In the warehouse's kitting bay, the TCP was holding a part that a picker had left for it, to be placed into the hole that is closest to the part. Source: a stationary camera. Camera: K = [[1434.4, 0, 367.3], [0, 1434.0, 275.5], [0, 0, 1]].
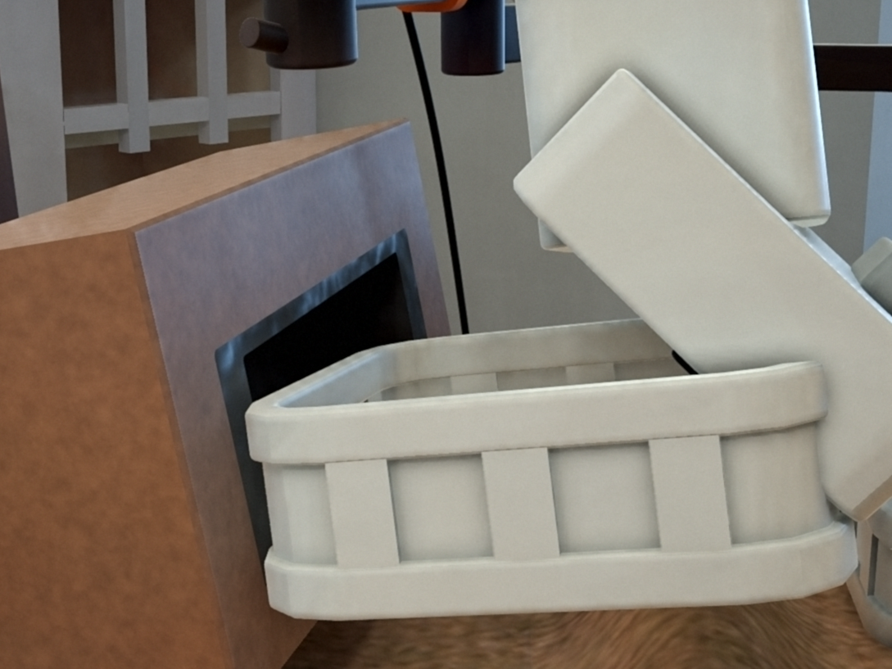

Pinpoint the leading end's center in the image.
[318, 461]

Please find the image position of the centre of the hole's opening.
[347, 378]

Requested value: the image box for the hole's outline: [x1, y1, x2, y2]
[242, 251, 424, 545]

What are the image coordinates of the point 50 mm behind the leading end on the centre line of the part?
[648, 437]

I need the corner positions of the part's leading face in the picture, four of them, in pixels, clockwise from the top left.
[234, 409], [362, 348], [382, 500], [260, 608]

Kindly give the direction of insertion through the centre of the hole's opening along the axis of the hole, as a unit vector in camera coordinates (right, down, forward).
[-0.93, 0.13, 0.34]

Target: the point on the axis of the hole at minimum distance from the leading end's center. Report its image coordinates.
[370, 375]

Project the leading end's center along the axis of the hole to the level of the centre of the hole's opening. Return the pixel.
[293, 464]

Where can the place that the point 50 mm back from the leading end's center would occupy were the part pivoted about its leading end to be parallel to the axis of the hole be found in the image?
[644, 429]

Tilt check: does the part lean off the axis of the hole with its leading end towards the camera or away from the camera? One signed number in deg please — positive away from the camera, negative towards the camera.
-3.4

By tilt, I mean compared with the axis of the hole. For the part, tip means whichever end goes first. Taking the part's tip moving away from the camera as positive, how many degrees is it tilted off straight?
-3.4°

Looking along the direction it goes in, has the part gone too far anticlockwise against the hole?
No

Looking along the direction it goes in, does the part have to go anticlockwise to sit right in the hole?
Yes

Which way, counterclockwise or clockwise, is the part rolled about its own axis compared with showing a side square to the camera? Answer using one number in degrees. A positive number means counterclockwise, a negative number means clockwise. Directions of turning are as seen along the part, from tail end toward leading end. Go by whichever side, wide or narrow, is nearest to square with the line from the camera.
+10.6

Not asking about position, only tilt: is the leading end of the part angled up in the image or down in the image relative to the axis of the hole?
up

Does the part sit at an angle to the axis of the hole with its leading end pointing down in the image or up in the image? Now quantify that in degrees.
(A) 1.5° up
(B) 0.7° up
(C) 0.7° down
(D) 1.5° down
A

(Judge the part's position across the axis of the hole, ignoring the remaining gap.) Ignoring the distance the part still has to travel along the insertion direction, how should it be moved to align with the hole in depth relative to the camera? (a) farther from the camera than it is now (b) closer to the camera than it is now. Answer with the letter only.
a

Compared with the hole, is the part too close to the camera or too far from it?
Too close
